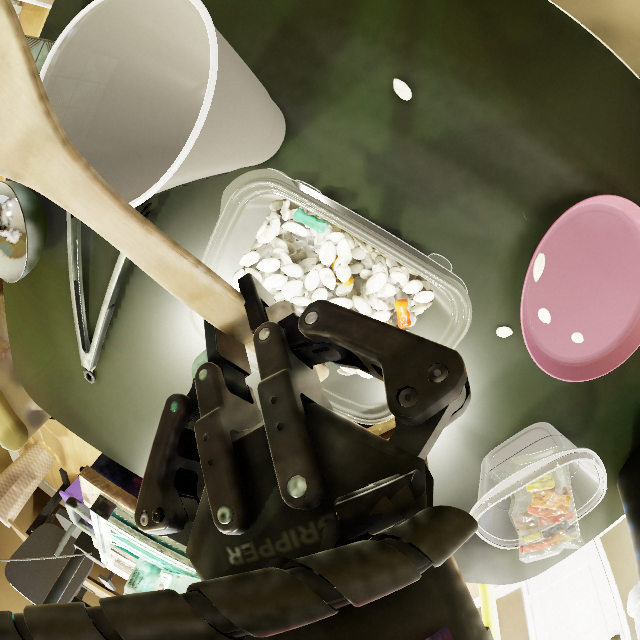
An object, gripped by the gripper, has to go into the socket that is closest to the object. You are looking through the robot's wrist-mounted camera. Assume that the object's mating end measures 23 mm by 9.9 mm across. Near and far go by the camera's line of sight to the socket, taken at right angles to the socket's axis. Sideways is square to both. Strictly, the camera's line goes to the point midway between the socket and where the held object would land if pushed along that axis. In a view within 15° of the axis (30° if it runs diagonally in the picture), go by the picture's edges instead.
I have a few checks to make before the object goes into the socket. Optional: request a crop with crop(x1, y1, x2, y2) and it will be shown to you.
crop(300, 360, 430, 490)
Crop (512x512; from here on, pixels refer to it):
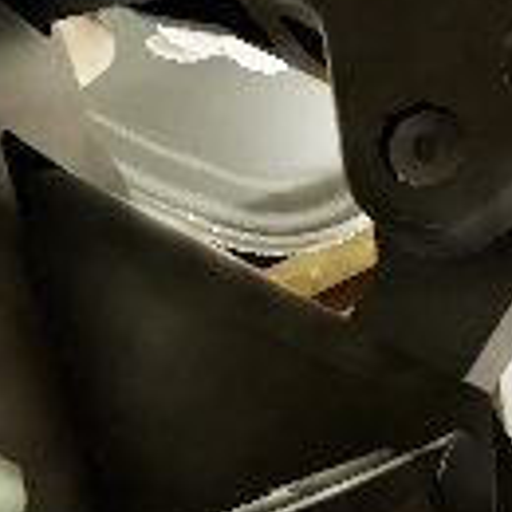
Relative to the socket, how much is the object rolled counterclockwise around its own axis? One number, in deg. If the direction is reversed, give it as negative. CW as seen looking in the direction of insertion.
12
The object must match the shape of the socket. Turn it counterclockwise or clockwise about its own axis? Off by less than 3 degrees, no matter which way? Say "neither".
clockwise
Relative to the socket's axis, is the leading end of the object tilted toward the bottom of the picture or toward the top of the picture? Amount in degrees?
3 degrees up
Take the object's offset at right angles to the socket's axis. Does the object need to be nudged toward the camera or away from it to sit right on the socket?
Toward it
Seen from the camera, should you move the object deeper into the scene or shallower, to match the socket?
Shallower
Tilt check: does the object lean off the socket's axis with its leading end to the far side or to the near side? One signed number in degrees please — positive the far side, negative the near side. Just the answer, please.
23
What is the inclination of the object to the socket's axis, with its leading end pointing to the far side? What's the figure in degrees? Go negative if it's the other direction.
23
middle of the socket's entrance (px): (329, 288)
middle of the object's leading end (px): (71, 69)
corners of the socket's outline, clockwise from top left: (272, 288), (371, 238), (389, 288), (286, 338)
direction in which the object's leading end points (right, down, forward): [0.34, 0.38, 0.86]
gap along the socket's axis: 106.6 mm
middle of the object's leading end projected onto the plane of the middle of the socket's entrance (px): (316, 278)
